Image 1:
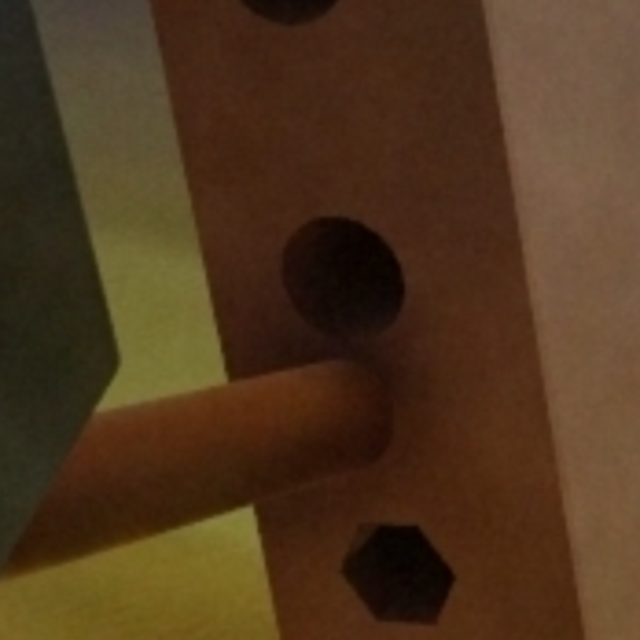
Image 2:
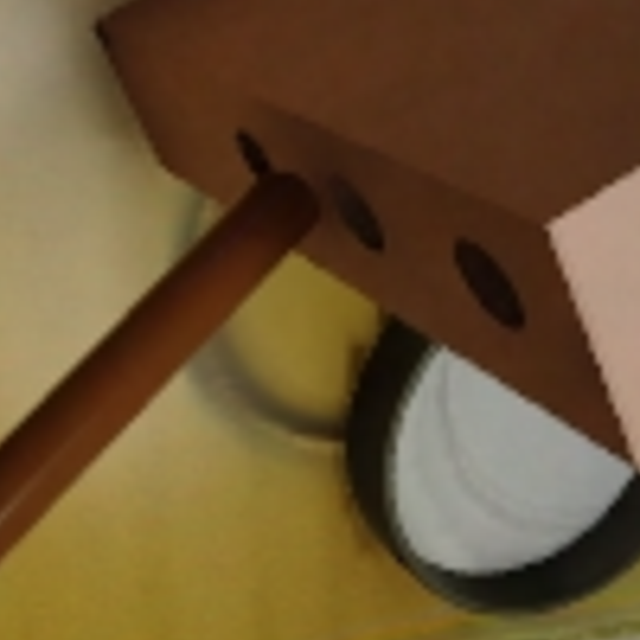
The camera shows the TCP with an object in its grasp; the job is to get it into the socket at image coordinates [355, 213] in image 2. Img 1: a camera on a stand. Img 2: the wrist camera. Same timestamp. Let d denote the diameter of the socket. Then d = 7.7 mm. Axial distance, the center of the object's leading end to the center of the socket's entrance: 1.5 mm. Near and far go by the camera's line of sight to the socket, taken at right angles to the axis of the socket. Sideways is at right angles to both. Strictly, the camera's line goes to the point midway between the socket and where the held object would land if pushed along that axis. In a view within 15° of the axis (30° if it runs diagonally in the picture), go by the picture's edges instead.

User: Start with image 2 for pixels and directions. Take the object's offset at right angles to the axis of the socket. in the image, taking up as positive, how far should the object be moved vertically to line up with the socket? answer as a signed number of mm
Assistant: -4.2 mm

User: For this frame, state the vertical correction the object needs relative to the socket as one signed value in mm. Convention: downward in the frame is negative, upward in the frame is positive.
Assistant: -4.2 mm

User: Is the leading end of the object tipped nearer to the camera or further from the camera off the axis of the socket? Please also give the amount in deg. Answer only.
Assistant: Further, 15 degrees

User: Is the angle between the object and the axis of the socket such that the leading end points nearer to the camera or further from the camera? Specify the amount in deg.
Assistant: Further, 15 degrees

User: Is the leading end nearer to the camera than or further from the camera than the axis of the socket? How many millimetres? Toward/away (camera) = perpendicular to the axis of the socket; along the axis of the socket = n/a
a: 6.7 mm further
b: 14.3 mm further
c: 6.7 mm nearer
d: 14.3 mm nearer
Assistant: a

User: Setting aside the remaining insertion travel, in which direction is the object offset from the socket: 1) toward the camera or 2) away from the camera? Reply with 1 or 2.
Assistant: 2
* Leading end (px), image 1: (347, 415)
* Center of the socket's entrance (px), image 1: (342, 279)
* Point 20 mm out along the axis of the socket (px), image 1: (183, 427)
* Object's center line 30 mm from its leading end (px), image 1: (120, 475)
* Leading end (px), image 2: (295, 192)
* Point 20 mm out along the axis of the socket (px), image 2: (155, 334)
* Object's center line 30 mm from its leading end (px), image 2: (73, 425)
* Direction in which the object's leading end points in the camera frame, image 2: [0.68, -0.61, 0.41]
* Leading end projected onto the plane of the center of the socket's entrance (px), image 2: (309, 184)
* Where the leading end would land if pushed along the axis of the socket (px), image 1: (357, 404)

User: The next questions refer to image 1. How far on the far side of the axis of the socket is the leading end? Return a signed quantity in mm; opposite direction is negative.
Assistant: +5.4

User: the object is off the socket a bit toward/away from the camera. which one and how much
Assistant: away, 5.4 mm
